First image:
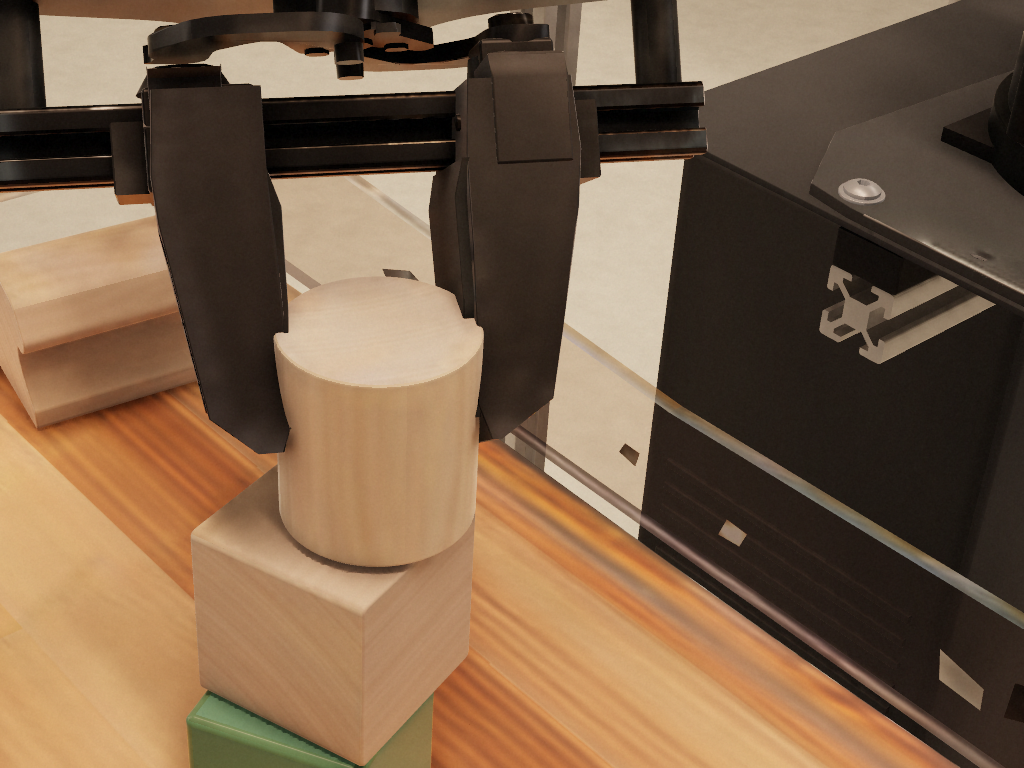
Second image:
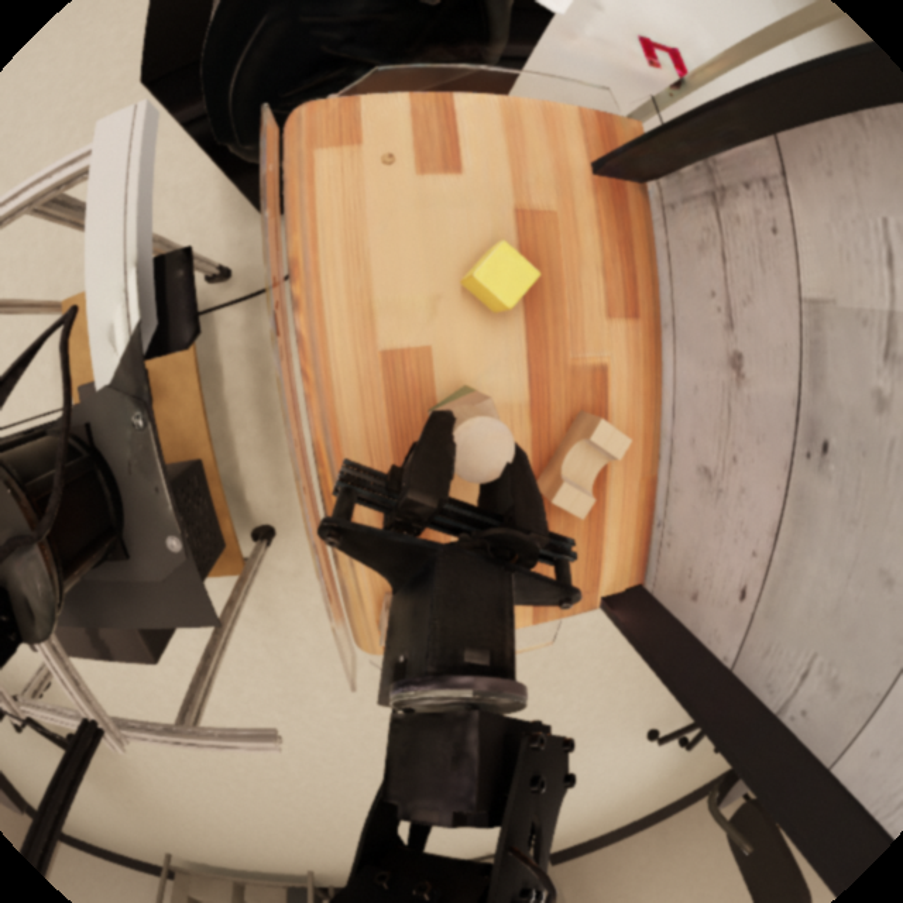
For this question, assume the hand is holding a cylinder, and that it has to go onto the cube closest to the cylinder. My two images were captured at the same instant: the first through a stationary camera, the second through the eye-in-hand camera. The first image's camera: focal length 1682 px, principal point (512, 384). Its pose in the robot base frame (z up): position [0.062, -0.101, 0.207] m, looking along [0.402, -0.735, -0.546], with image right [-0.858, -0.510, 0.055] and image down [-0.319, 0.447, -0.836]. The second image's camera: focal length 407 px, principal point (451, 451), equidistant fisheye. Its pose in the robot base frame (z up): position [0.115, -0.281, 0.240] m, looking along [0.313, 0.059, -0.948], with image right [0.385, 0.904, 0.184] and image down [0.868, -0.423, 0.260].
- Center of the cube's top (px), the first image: (335, 516)
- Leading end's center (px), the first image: (377, 505)
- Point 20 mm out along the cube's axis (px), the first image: (335, 400)
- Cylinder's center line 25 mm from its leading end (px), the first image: (378, 358)
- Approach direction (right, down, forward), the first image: [-0.06, 0.84, 0.55]
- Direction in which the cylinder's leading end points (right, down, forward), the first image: [-0.05, 0.83, 0.55]
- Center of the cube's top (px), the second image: (476, 438)
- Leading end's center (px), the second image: (465, 434)
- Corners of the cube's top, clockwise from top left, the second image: (435, 422), (492, 397), (513, 452), (460, 477)
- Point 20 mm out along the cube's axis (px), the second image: (487, 448)
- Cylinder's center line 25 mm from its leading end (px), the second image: (479, 447)
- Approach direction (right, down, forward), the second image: [-0.18, -0.26, 0.95]
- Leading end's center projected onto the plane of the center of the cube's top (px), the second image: (464, 433)
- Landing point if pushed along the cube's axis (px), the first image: (377, 512)
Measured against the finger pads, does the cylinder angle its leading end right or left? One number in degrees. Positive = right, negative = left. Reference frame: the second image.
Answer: 0
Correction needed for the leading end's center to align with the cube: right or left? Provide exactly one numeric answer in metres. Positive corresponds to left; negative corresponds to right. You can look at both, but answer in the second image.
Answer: -0.006
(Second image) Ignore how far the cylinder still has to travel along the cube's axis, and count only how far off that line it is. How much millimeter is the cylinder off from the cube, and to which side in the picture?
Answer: 6 mm to the left
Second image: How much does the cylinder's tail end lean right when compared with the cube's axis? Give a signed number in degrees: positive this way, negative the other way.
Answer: +1
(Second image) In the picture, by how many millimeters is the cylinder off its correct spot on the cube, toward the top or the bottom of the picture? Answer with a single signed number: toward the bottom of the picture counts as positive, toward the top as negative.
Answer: -2 mm
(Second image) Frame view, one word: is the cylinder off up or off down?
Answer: up
